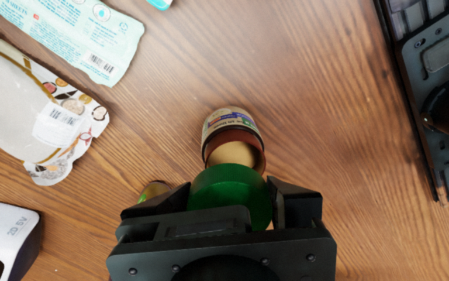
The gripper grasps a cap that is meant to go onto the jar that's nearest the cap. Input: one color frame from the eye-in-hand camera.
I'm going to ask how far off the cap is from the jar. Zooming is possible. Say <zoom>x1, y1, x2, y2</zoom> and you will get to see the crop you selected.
<zoom>170, 90, 310, 230</zoom>
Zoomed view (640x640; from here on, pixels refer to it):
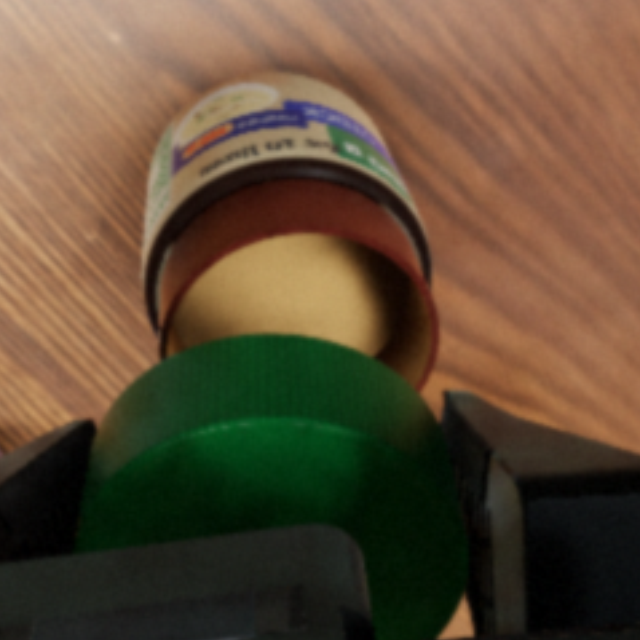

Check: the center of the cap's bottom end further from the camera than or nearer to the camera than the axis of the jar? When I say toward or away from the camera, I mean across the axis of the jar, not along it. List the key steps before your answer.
Leading end at [268, 482], jar at [300, 349]
Gap along the axis ≈ 29.4 mm
Pushed straight on, it lands at [257, 385]
Its miss has a component of 29.8 px further from the camera
Scale that way ≈ 3.81 px/mm
Offset = 29.8 / 3.81 = 7.8 mm
=> Further

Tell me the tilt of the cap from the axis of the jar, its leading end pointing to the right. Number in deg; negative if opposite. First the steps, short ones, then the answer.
Leading end at [268, 482]
10 mm back along its center line: [269, 520]
If it were straight, that would be at [273, 521]
The difference has a component of 3.6 px to the left
At about 5.56 px/mm, that's 3.6 / 5.56 = 0.6 mm
Its rear end leans asin(0.6 / 10) = 3° that way, so its leading end points to the right
=> +3

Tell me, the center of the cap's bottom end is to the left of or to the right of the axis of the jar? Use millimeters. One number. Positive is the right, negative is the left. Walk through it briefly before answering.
Leading end at [268, 482], jar at [300, 349]
Gap along the axis ≈ 29.4 mm
Pushed straight on, it lands at [257, 385]
Its miss has a component of 48.0 px to the left
Scale that way ≈ 4.73 px/mm
Offset = 48.0 / 4.73 = 10.1 mm
=> -10.1

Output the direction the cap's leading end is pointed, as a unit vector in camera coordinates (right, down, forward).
[0.00, -0.48, 0.88]
